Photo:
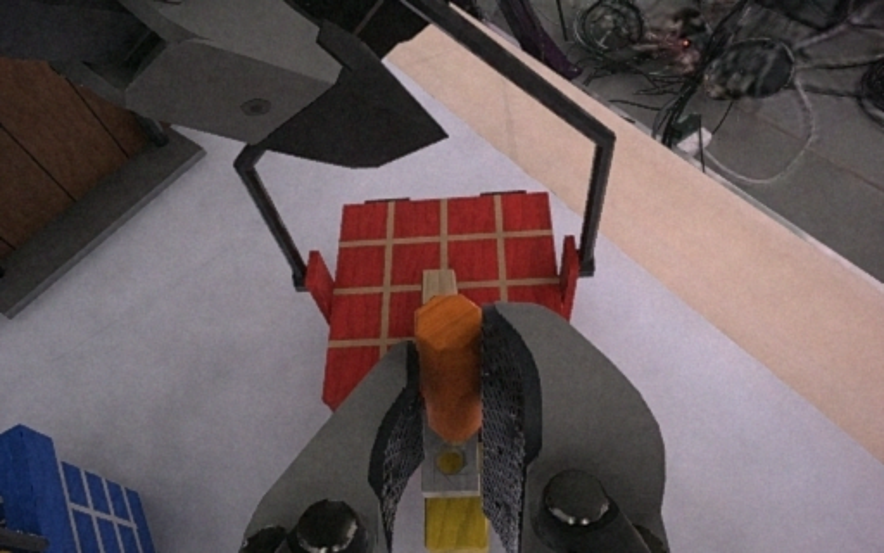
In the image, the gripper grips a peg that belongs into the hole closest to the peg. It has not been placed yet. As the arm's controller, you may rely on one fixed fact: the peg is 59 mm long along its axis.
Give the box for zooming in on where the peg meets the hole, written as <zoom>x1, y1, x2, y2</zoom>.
<zoom>370, 360, 550, 540</zoom>
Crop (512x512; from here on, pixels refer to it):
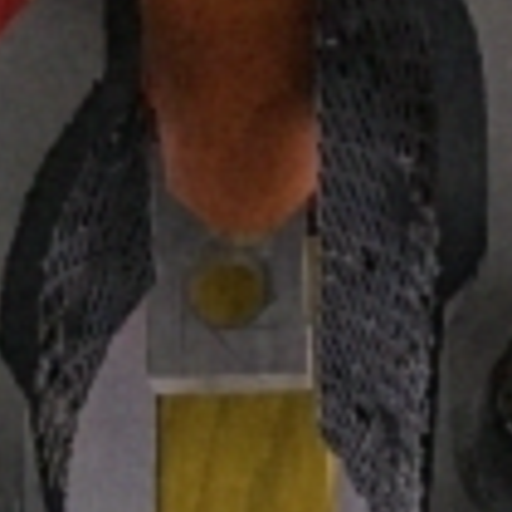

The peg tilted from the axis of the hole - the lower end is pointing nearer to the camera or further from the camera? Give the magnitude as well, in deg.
Nearer, 4.6°

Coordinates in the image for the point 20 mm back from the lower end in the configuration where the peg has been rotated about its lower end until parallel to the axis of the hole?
[229, 160]

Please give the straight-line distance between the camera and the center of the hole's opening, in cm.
17.8 cm

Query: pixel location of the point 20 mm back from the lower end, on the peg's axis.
[241, 137]

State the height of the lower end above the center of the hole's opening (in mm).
11.8 mm

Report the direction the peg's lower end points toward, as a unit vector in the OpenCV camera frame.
[0.05, 0.61, 0.79]

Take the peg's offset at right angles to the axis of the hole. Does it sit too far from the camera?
Yes.

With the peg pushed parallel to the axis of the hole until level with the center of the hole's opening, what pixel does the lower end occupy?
[256, 264]

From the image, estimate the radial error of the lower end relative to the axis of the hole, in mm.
3.7 mm
